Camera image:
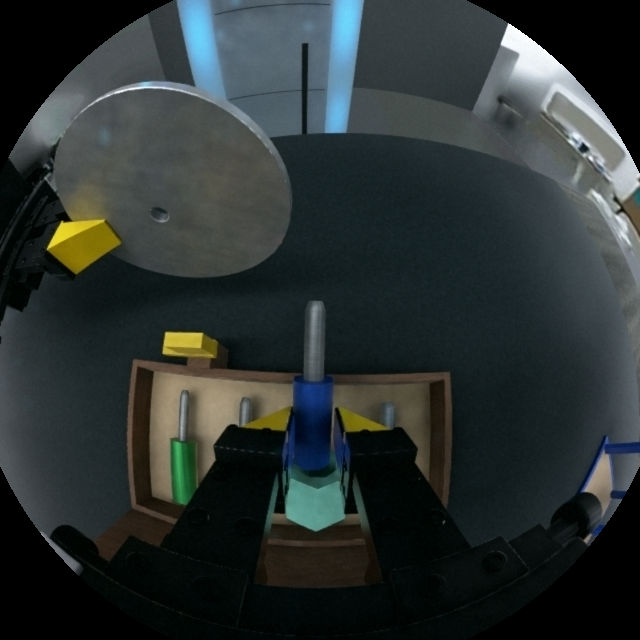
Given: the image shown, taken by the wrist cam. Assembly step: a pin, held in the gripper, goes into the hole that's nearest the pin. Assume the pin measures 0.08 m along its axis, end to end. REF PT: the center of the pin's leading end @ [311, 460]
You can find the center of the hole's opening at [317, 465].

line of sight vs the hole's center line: 50.3°
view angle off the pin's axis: 54.6°
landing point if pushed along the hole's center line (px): [311, 464]
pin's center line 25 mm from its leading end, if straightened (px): [312, 419]
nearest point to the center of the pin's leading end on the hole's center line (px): [317, 460]
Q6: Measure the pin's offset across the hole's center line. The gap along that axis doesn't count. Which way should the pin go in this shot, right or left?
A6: It should go right.
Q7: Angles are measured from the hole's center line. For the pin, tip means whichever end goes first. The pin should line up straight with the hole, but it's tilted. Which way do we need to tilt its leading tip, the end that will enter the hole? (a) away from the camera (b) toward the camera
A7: a
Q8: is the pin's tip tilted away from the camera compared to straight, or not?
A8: no
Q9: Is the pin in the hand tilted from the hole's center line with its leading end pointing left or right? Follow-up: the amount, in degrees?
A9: 0.0°
